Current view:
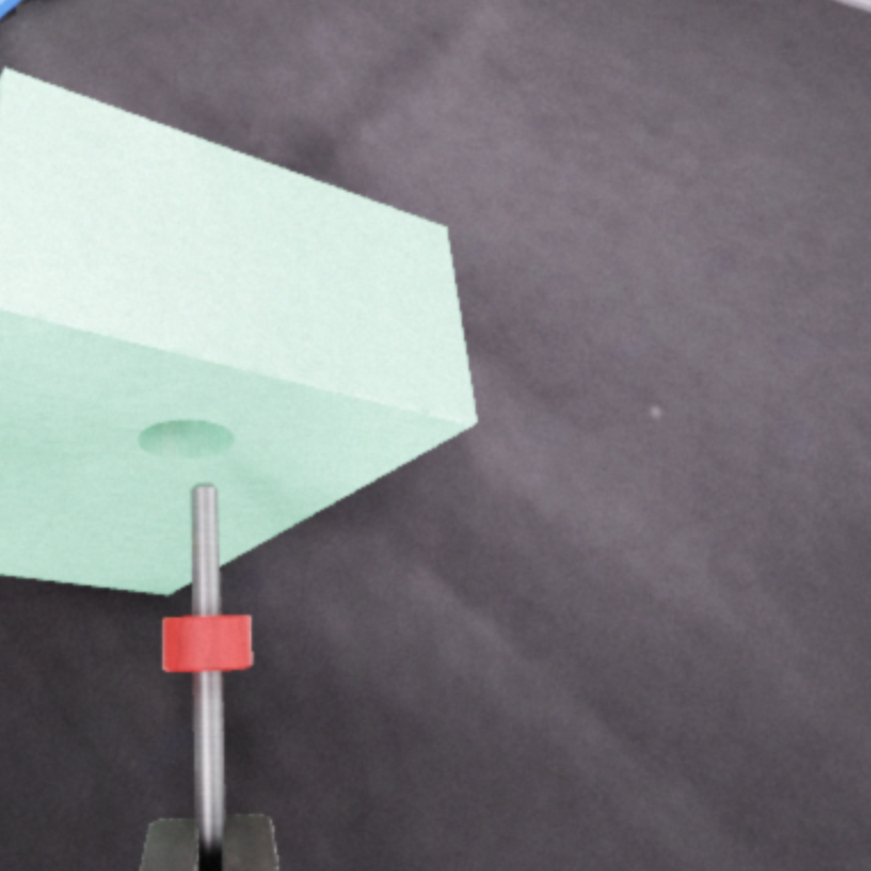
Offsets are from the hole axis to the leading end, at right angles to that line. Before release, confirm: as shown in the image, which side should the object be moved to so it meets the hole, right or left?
Left
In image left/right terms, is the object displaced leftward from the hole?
No
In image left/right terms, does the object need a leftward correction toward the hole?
Yes
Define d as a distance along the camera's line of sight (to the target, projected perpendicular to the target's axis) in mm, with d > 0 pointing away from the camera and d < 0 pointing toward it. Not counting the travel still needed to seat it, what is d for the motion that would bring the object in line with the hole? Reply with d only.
6
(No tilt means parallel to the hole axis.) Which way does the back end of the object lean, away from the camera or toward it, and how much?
Away from the camera, 14 degrees.
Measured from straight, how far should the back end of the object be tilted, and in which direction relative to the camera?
14°, toward the camera
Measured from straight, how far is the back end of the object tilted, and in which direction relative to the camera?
14°, away from the camera
